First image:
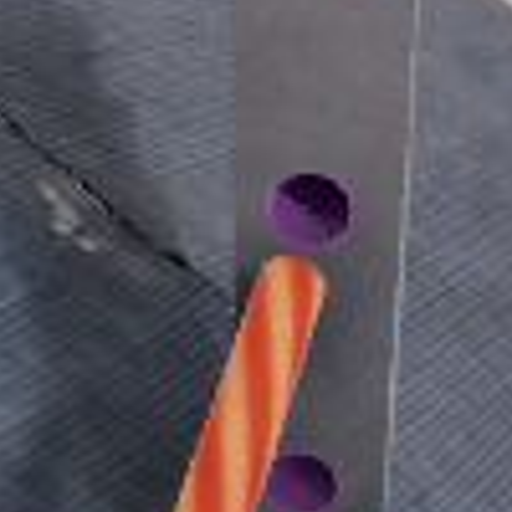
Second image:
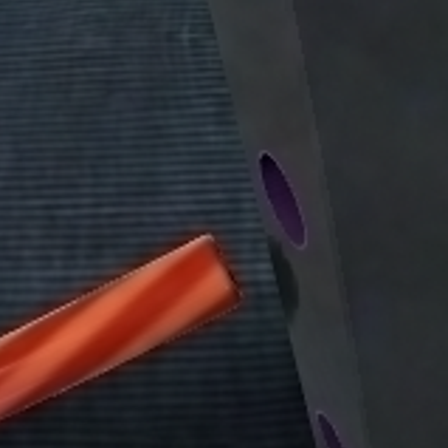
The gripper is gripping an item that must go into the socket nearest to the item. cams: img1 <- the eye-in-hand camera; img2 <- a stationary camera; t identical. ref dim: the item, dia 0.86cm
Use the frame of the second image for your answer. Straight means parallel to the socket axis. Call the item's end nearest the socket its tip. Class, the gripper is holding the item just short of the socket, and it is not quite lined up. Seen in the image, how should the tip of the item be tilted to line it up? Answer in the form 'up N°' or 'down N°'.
down 4.5°

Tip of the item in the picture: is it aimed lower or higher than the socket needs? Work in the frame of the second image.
higher

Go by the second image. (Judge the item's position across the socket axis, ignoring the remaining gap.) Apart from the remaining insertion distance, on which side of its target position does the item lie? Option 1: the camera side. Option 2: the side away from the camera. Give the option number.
2

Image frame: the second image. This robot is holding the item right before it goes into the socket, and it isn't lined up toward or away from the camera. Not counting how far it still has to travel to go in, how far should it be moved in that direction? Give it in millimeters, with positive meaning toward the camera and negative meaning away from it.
+5.1 mm

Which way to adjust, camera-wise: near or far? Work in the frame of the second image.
Near.

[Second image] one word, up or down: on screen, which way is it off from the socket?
down

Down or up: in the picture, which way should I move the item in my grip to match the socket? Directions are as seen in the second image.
up

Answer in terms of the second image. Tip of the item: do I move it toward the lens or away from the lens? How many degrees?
Away from the lens, 11.9°

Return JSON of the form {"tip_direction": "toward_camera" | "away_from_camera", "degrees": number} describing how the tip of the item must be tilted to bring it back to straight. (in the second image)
{"tip_direction": "away_from_camera", "degrees": 11.9}

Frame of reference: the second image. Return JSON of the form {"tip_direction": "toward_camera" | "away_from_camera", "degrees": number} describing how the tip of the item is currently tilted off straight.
{"tip_direction": "toward_camera", "degrees": 11.9}
